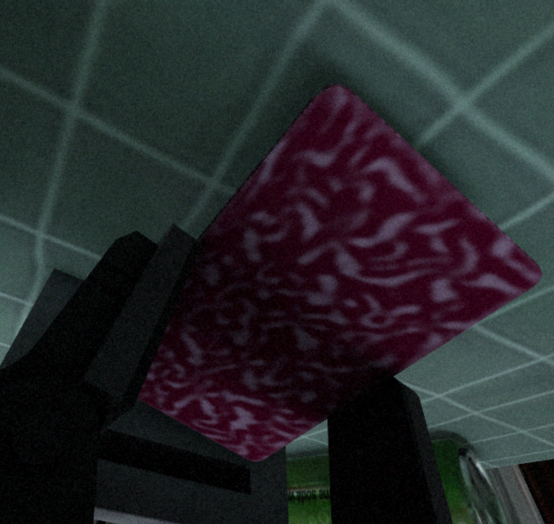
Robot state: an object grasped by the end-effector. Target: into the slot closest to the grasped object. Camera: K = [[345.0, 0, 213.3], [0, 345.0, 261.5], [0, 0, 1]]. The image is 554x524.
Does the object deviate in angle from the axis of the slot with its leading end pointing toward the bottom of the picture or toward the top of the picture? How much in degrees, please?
Down, 9.1°
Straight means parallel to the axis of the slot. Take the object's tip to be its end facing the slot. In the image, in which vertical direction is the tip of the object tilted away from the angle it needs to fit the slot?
Down
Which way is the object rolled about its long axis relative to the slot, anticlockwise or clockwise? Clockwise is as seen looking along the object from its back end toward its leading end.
Clockwise
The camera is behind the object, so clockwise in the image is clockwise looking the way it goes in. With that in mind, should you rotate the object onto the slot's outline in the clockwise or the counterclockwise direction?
Rotate it in the counterclockwise direction.
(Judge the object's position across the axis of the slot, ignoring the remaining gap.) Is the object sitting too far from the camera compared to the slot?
No
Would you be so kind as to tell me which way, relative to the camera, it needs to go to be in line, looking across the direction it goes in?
Away from the camera
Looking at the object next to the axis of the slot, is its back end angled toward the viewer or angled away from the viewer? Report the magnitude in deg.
Away, 11.5°
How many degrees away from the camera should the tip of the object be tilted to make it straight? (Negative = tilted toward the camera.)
11.5°
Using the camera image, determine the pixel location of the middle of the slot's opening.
(170, 460)
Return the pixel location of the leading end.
(176, 419)
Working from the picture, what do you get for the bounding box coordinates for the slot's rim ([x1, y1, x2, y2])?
[67, 420, 251, 495]
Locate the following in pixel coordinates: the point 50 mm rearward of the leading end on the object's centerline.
(296, 315)
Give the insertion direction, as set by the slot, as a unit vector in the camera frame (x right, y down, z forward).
[-0.52, 0.55, 0.66]
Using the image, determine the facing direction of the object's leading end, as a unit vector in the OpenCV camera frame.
[-0.59, 0.67, 0.45]
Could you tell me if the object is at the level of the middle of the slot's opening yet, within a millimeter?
No
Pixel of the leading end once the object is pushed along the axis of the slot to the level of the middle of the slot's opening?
(151, 433)
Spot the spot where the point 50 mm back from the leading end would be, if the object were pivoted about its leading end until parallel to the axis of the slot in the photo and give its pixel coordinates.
(291, 355)
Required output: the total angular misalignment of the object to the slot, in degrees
14.7°
